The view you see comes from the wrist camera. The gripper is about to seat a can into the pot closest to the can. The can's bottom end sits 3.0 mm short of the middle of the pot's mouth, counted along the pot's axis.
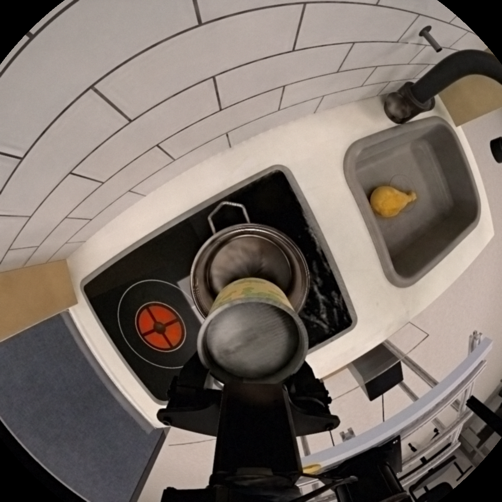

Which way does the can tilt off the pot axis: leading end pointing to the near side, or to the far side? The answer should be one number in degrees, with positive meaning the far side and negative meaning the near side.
+1
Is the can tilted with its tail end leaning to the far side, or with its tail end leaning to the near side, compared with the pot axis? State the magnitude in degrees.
1° to the near side
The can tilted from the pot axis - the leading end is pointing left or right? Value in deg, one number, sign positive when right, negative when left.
0
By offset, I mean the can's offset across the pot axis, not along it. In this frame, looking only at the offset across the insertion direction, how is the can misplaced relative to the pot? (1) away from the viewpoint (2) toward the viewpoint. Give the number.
1
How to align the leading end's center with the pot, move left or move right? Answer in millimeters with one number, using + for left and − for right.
+0.9
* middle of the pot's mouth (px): (250, 285)
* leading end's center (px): (251, 315)
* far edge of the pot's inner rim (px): (250, 336)
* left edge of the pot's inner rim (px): (193, 285)
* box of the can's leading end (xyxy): [212, 277, 290, 349]
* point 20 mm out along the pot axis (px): (250, 292)
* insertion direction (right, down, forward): [-0.01, -0.09, 1.00]
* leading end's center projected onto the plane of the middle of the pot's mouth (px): (251, 314)
